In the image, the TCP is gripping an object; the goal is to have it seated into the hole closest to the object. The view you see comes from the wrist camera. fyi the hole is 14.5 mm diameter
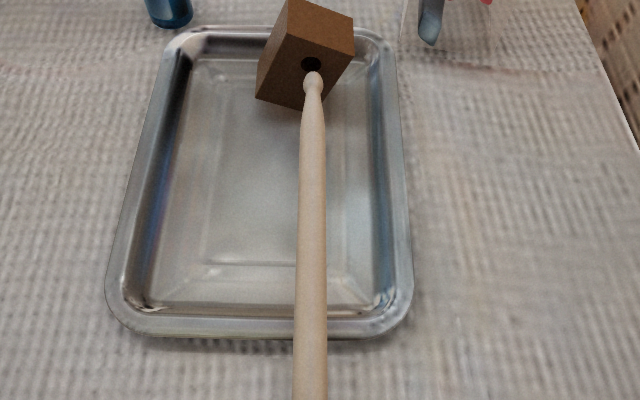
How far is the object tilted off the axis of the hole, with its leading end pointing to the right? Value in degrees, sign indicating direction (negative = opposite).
0
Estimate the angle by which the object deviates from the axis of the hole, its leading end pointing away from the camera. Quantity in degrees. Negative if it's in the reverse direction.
6
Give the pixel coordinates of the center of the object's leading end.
(313, 74)
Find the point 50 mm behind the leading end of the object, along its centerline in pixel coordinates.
(312, 128)
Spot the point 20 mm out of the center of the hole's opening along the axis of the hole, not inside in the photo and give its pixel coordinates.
(310, 86)
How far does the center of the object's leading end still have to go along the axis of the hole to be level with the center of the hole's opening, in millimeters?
8.5 mm
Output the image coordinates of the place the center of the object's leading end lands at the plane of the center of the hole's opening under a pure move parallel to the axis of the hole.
(313, 65)
